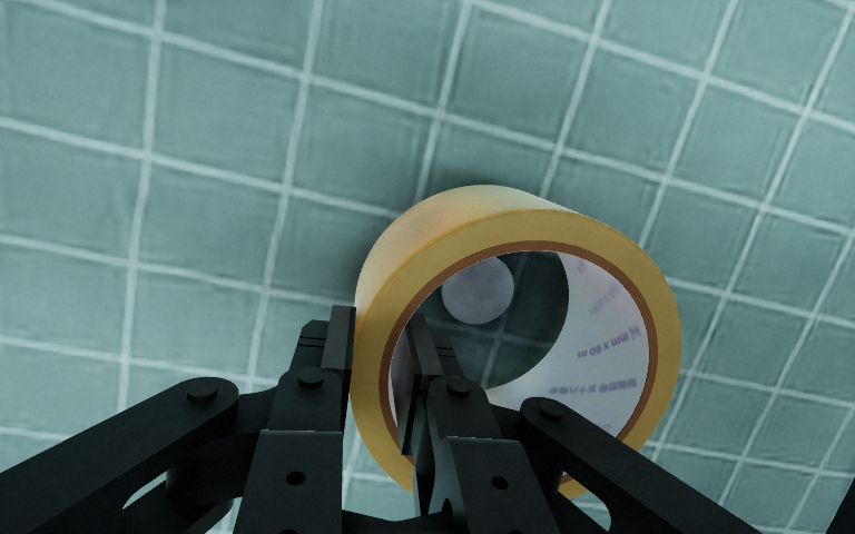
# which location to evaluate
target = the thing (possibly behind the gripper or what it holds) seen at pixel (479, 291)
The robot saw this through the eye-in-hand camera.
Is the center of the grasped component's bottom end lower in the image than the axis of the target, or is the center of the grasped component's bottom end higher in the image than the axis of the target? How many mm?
Lower, 6 mm
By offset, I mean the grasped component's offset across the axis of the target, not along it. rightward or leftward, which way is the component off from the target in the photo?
leftward
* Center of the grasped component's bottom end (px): (477, 307)
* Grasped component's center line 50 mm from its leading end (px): (517, 372)
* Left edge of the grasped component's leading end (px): (354, 312)
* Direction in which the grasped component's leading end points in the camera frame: [-0.12, -0.29, 0.95]
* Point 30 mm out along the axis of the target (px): (501, 322)
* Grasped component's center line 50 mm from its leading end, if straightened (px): (518, 370)
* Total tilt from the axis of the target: 0.5 deg
